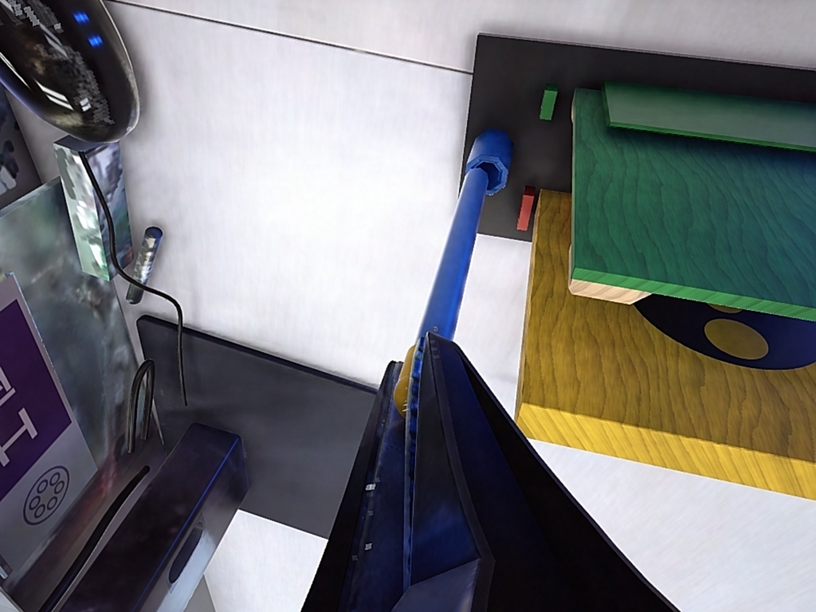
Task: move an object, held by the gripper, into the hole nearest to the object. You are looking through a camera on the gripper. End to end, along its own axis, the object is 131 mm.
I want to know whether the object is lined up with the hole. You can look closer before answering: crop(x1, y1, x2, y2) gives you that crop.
crop(420, 110, 530, 220)
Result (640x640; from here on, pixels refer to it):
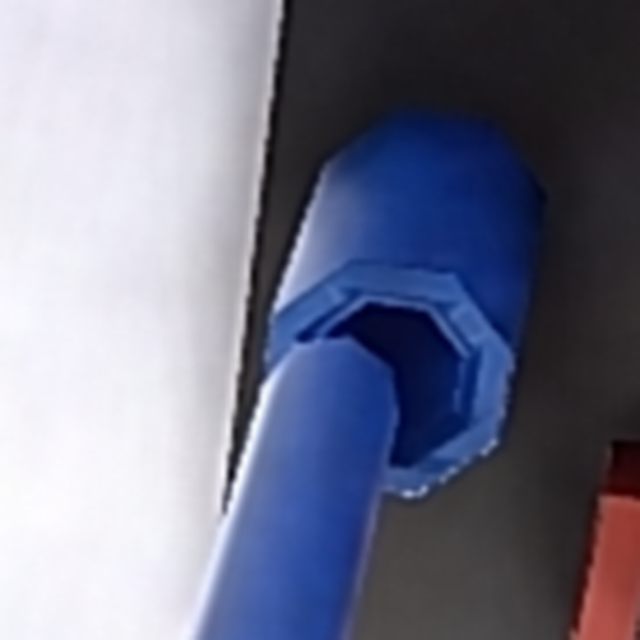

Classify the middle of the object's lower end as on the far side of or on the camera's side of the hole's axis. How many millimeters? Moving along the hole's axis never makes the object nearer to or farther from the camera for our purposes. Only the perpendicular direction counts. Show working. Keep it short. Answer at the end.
Leading end at [336, 382], hole at [384, 380]
Gap along the axis ≈ 8.9 mm
Pushed straight in, it lands at [352, 330]
Its miss has a component of 39.7 px towards the camera
Scale that way ≈ 12.7 px/mm
Offset = 39.7 / 12.7 = 3.1 mm
Final answer: 3.1 mm to the camera's side

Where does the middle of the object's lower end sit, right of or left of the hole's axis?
left

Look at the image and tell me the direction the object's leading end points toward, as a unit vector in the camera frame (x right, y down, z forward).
[0.21, -0.61, 0.77]

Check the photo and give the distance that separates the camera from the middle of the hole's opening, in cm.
23.9 cm

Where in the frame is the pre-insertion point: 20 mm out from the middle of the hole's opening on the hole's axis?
[350, 504]
